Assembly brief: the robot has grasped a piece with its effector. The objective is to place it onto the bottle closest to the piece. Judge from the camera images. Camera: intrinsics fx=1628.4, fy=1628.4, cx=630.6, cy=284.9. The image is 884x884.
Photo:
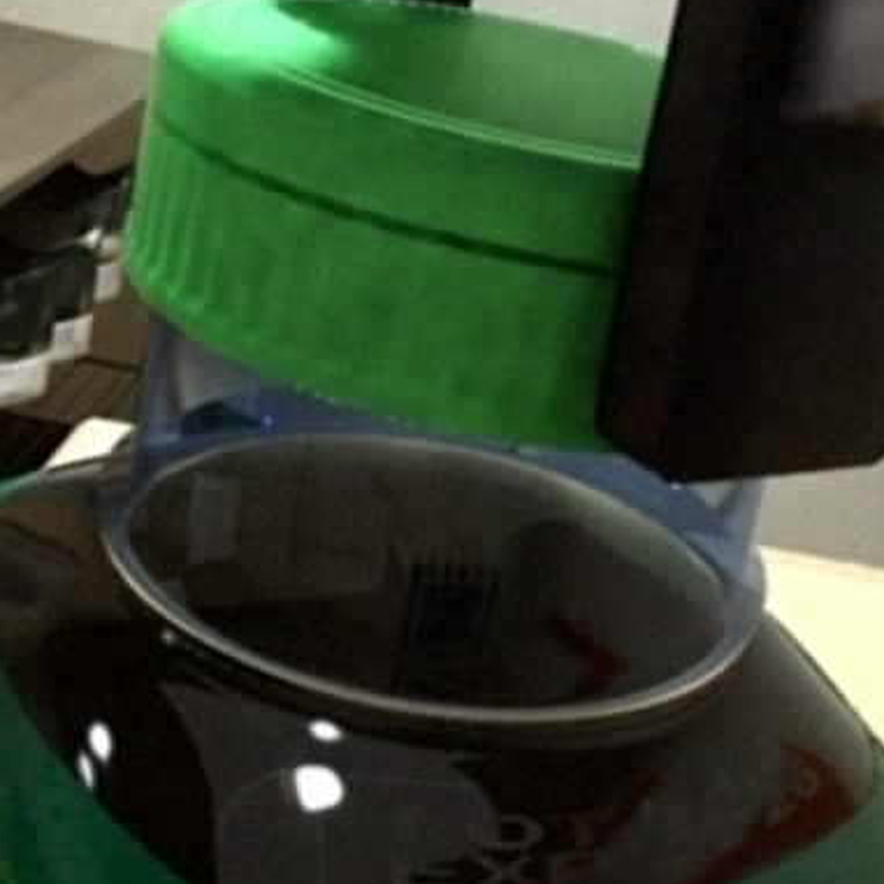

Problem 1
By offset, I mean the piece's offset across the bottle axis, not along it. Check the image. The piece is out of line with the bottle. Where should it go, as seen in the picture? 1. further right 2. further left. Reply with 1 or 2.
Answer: 2

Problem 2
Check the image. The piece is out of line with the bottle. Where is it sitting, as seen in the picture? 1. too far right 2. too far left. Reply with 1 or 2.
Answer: 1

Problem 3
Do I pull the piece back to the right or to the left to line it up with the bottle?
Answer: left
